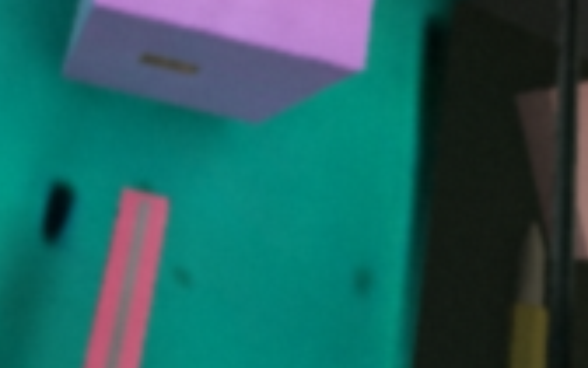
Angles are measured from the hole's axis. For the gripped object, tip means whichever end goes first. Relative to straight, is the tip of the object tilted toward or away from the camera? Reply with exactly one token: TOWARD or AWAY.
AWAY
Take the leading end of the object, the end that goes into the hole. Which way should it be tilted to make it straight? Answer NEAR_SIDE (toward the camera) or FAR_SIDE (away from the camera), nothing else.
NEAR_SIDE
